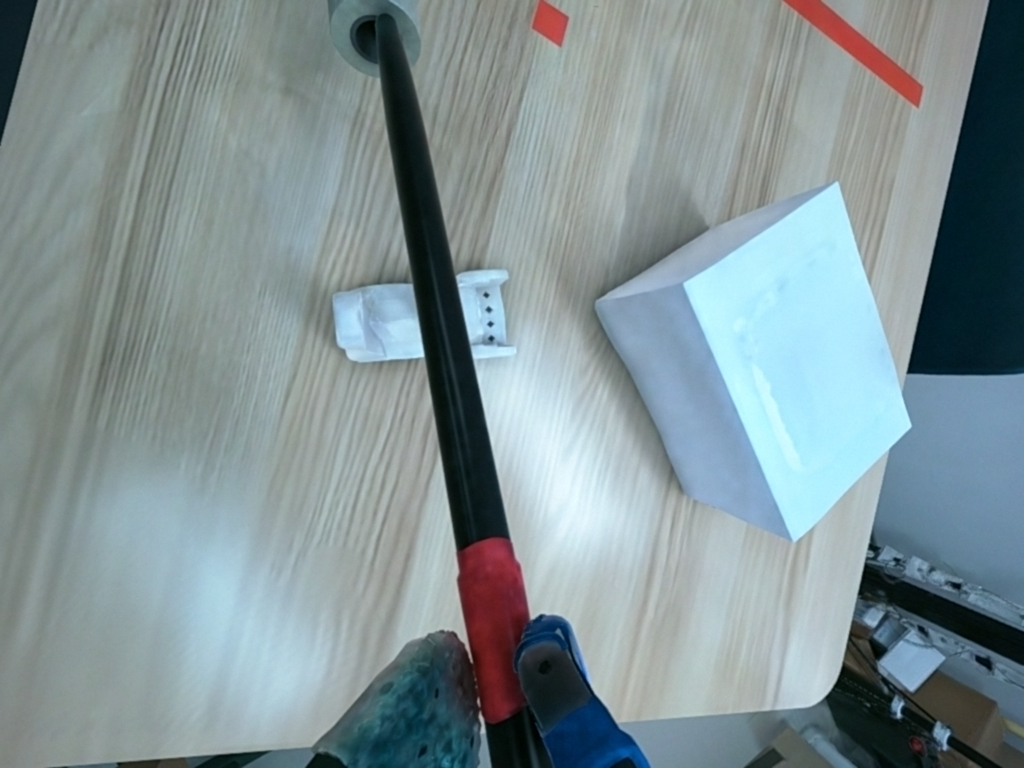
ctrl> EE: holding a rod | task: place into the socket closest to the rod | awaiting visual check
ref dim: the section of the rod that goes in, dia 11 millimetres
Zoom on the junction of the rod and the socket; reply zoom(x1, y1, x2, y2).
zoom(310, 0, 470, 160)
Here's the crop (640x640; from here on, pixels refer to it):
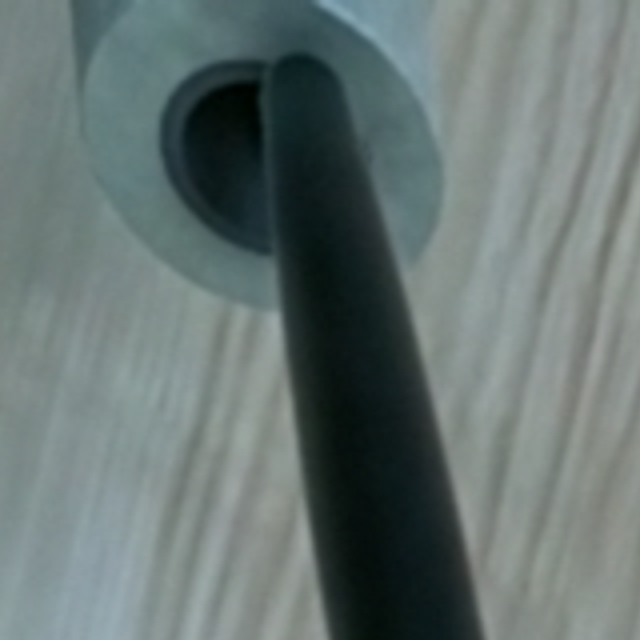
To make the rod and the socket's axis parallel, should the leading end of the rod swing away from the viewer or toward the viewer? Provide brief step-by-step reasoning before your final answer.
If it were straight, the rod would be seen about 41° from end-on
It's seen about 28° from end-on
Its rear end leans 41 - 28 = 13° toward the viewer, so its leading end points away from the viewer
Final answer: toward
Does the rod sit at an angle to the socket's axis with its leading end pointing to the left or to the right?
left
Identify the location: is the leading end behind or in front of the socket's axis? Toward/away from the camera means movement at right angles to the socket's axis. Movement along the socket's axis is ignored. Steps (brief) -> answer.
Leading end at x=303, y=86, socket at x=268, y=165
Gap along the axis ≈ 0.5 mm
Pushed straight in, it lands at x=302, y=81
Its miss has a component of 89.4 px toward the viewer
Scale that way ≈ 11.19 px/mm
Offset = 89.4 / 11.19 = 8.0 mm
Final answer: in front
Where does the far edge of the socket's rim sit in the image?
x=276, y=240
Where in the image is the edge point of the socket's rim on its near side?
x=259, y=81
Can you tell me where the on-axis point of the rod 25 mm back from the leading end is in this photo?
x=339, y=281
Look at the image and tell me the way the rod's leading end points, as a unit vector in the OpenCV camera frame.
[-0.22, -0.92, 0.31]
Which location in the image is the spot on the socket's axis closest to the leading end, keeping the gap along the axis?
x=269, y=170
